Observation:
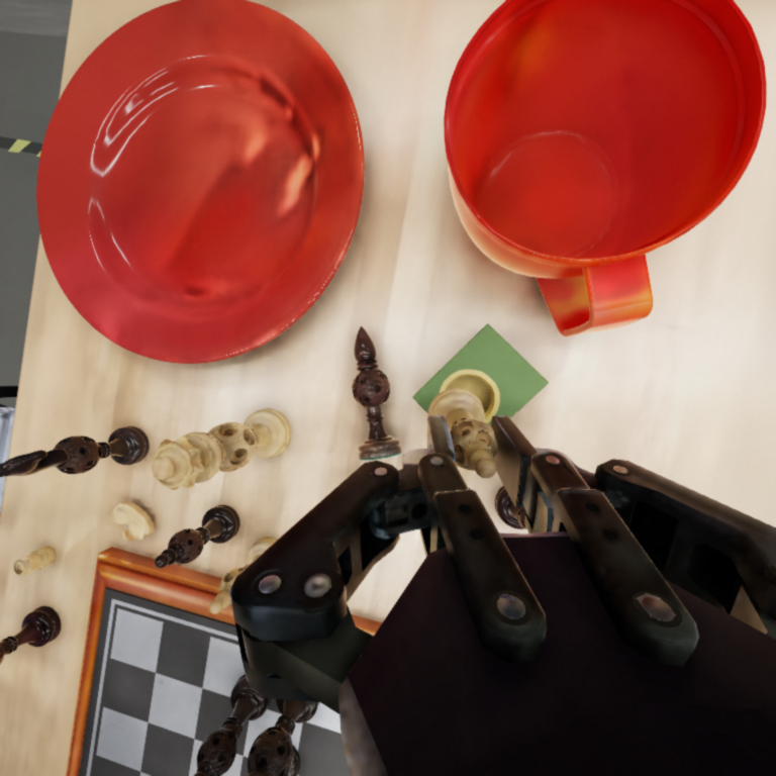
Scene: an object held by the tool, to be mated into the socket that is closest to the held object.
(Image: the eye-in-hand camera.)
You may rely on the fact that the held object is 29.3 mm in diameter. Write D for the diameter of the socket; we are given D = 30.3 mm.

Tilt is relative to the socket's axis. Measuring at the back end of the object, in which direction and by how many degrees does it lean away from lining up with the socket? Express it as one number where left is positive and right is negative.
-8°

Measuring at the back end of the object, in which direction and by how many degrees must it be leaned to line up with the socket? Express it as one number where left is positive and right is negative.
+8°

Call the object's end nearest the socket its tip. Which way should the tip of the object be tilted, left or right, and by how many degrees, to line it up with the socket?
Right, 8 degrees

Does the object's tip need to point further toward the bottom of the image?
Yes

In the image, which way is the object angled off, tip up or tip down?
Tip up

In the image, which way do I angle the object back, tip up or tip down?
Tip down

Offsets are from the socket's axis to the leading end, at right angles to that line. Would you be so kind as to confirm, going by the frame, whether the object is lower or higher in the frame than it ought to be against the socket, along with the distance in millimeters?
Lower, 6.8 mm

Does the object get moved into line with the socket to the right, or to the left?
right

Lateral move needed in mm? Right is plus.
9.0 mm

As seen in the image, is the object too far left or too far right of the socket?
Too far left
